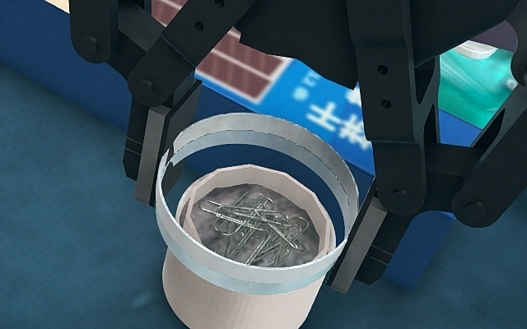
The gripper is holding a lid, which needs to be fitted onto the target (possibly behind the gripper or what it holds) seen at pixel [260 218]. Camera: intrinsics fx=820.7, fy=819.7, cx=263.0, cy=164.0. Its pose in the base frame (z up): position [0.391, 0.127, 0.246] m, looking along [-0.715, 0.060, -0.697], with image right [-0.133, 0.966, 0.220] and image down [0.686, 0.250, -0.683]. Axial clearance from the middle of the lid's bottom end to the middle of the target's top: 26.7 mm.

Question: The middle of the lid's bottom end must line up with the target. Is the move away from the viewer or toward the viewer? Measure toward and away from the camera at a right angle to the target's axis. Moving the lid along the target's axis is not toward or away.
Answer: away
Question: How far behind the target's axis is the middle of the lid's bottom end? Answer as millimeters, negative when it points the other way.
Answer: -23.5
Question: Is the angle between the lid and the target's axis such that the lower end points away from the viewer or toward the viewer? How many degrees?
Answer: 2° away
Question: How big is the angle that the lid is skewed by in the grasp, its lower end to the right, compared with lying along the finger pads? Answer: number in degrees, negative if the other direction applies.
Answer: -1
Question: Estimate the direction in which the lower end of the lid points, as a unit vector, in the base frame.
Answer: [-0.03, 0.02, -1.00]
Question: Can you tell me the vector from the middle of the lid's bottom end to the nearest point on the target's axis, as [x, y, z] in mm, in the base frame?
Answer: [-23.1, 5.3, 0.0]
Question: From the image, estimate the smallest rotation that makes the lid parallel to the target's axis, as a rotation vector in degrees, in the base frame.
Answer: [-1, -2, 0]
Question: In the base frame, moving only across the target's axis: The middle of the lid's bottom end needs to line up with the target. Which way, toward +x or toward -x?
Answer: -x
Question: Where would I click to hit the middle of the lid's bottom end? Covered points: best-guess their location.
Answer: (251, 213)
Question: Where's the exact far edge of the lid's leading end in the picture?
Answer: (273, 149)
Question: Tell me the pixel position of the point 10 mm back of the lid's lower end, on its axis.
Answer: (258, 192)
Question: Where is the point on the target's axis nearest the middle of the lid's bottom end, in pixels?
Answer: (278, 164)
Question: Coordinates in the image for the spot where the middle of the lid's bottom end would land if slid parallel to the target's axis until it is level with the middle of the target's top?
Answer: (234, 267)
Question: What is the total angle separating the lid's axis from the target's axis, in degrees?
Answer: 2
